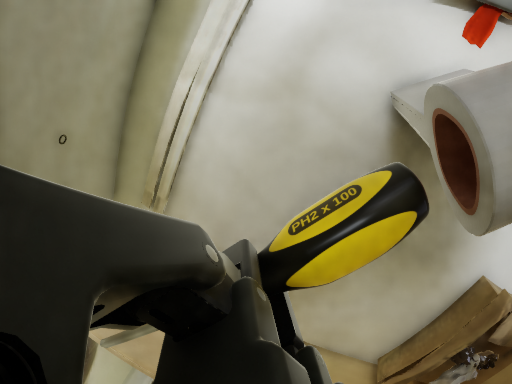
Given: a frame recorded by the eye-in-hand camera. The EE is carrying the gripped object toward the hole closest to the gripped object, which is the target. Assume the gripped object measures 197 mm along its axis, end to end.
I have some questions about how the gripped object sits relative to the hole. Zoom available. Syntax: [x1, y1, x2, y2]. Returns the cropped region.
[212, 40, 512, 340]
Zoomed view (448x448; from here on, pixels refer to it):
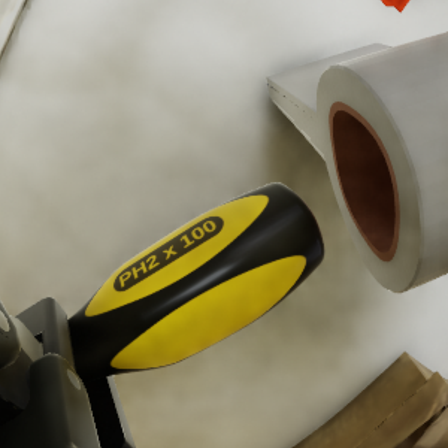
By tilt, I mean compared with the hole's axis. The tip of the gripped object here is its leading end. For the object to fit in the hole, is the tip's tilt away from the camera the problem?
Yes
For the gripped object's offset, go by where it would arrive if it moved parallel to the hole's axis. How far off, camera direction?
9.9 mm too far from the camera.
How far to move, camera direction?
9.9 mm toward the camera.
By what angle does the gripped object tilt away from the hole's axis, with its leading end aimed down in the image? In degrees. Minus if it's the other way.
-15
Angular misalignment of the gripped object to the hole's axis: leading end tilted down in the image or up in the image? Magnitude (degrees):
15° up
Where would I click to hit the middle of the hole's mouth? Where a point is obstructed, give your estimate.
(362,180)
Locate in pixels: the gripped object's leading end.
(306,216)
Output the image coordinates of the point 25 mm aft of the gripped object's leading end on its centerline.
(223,270)
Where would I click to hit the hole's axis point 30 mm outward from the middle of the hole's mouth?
(244,221)
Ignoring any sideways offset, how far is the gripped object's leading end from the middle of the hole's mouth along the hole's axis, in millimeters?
13.8 mm
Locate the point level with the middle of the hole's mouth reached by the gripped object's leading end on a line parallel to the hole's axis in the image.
(354,199)
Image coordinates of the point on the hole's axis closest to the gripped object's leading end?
(309,199)
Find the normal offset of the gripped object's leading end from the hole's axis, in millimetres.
10.5
